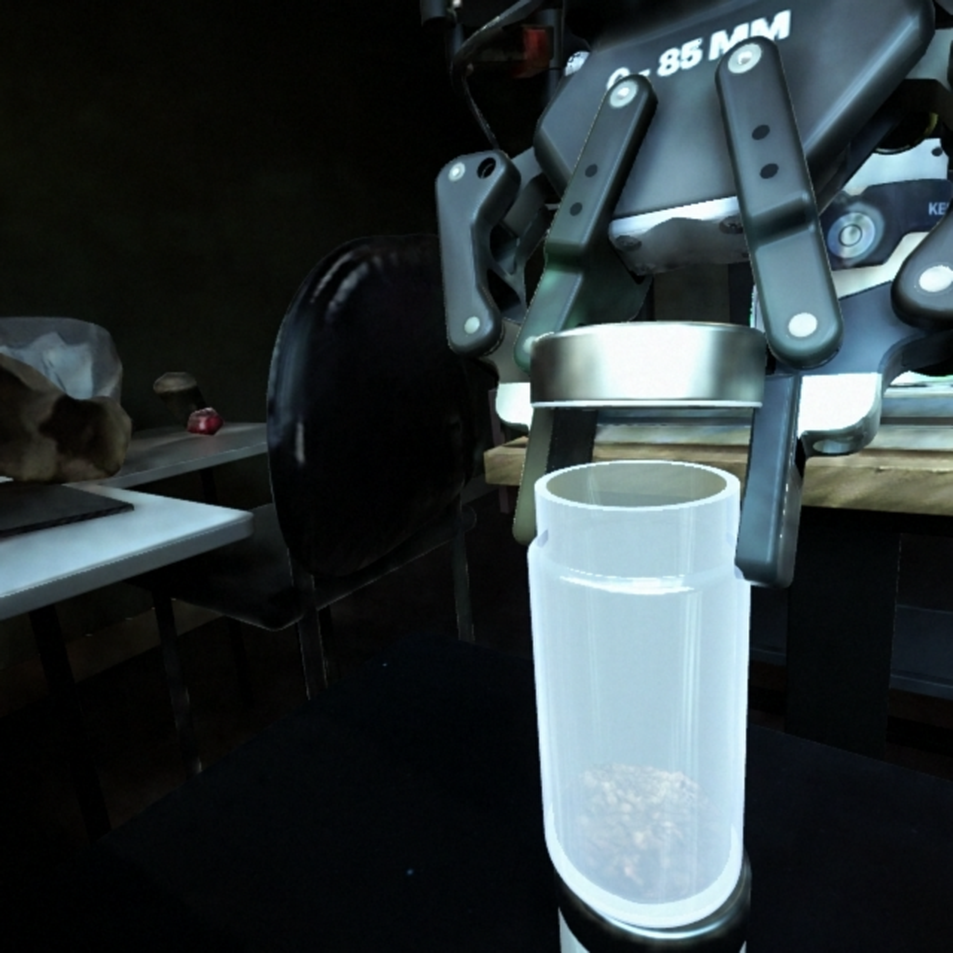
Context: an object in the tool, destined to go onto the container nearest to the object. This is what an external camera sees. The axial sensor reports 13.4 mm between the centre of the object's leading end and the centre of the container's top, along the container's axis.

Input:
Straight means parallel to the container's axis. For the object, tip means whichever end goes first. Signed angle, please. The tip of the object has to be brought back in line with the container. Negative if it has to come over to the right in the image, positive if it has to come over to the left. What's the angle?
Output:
-3°
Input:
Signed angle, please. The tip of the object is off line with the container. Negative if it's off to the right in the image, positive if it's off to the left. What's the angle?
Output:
3°
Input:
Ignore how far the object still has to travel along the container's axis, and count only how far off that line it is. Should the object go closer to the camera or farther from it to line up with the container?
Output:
Closer
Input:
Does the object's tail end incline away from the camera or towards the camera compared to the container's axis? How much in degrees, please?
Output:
9° away
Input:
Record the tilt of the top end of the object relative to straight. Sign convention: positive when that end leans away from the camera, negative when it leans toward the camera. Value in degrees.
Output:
9°
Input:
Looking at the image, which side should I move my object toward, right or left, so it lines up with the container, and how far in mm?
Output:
Left, 2 mm
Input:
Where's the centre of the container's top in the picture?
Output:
[633, 481]
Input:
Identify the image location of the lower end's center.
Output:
[640, 408]
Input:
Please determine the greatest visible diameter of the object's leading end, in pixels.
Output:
233
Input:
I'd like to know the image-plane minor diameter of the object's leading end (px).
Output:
6
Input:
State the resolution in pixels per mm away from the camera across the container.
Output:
1.3
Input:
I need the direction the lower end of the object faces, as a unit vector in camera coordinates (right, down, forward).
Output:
[0.00, 1.00, 0.09]
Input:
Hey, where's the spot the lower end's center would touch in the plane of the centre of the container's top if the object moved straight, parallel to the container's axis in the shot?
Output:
[641, 473]
